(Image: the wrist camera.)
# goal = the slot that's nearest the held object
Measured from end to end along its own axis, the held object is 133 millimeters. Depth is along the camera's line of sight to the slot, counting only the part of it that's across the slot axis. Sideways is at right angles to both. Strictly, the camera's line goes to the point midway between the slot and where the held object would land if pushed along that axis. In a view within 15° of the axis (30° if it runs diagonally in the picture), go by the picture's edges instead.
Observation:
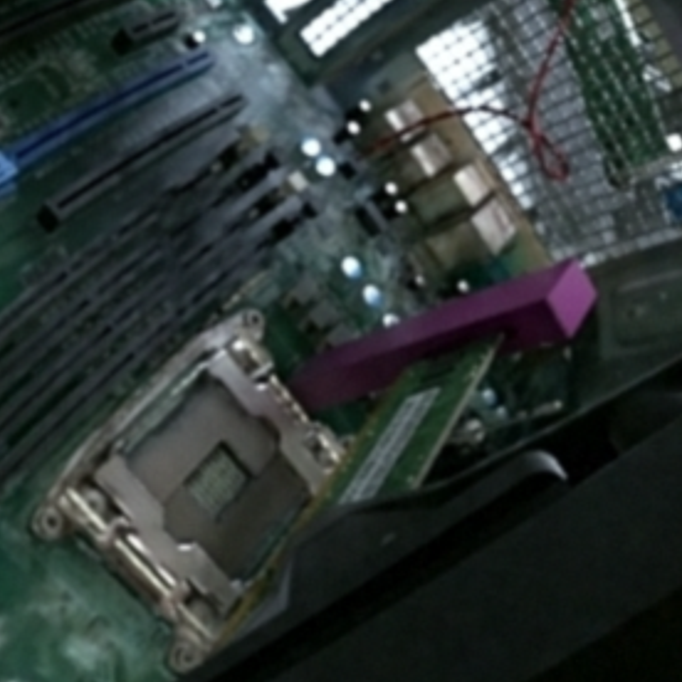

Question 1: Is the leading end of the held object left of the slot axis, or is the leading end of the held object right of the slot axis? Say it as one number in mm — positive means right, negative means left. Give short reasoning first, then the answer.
Leading end at (452, 352), slot at (466, 345)
Gap along the axis ≈ 4.8 mm
Pushed straight in, it lands at (460, 342)
Its miss has a component of 6.2 px left
Scale that way ≈ 3.97 px/mm
Offset = 6.2 / 3.97 = 1.6 mm
Answer: -1.6
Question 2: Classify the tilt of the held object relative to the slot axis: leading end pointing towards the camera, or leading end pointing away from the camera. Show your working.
If it were straight, the held object would be seen about 46° from end-on
It's seen about 40° from end-on
Its rear end leans 46 - 40 = 6° towards the camera, so its leading end points away from the camera
Answer: away
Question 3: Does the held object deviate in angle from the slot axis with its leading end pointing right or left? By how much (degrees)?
left, 4°
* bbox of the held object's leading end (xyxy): [404, 331, 504, 372]
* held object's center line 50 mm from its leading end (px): (365, 487)
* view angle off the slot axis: 45°
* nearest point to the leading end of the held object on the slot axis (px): (457, 355)
